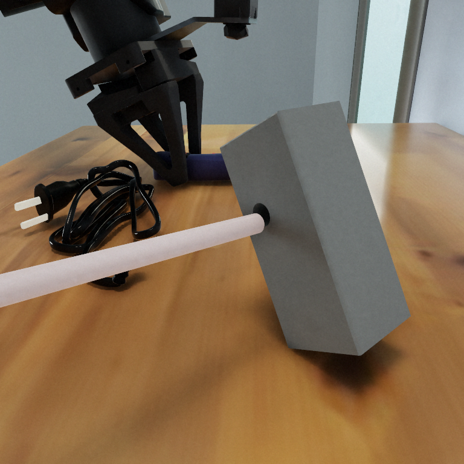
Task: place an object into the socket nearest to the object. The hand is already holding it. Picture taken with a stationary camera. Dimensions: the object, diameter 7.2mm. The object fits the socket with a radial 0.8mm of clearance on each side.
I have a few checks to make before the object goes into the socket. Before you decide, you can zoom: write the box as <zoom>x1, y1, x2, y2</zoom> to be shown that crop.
<zoom>190, 180, 290, 280</zoom>
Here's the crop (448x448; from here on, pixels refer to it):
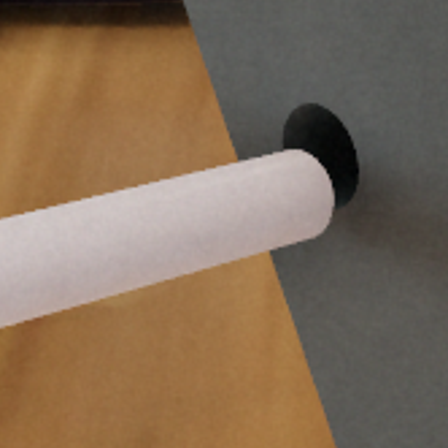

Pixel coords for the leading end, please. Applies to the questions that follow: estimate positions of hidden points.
[304, 193]

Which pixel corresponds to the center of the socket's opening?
[319, 157]

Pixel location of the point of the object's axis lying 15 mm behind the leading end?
[166, 229]

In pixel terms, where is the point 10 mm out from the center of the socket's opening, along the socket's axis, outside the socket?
[226, 191]

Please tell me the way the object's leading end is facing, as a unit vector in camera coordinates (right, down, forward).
[0.73, -0.19, 0.66]

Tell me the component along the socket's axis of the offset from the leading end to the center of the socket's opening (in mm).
2.3

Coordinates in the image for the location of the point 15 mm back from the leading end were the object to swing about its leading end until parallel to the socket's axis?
[158, 248]

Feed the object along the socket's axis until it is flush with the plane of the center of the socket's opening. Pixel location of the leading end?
[325, 185]

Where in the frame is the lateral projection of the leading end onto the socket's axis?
[298, 164]

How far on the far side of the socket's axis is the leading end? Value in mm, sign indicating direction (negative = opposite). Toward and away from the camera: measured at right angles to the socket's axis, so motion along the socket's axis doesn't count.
0.6

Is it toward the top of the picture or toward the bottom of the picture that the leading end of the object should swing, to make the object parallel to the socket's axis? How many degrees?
4 degrees up

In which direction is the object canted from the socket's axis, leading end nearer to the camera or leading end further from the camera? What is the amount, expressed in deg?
6 degrees further
